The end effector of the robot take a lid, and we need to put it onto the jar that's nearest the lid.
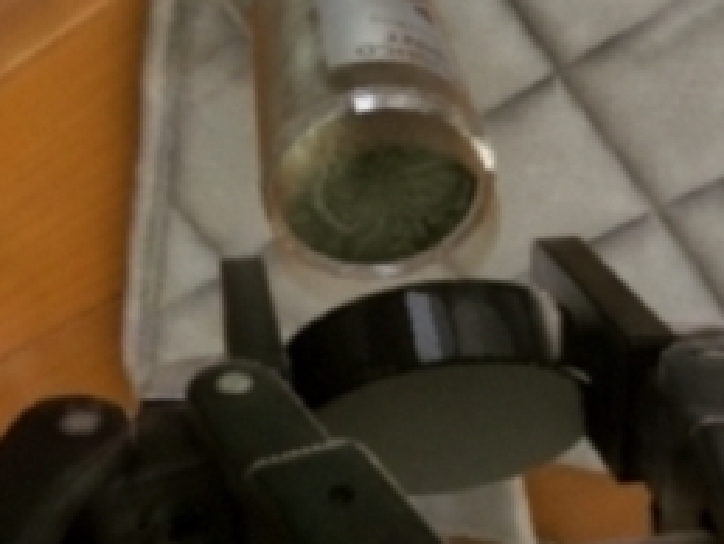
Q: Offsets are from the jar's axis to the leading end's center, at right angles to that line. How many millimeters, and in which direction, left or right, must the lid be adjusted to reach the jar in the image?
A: 1.3 mm, left

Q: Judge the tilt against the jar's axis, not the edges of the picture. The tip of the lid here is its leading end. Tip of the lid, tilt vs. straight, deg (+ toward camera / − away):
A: 15°

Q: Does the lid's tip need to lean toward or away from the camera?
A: It needs to lean away from the camera.

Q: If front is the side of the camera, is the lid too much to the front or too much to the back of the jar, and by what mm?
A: Too much to the front, 3.8 mm.
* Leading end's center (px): (422, 360)
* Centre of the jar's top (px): (385, 233)
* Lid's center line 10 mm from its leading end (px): (436, 422)
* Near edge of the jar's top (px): (366, 143)
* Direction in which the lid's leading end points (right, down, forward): [-0.05, -0.77, 0.63]
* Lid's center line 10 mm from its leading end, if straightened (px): (433, 412)
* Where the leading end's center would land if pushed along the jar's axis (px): (389, 215)
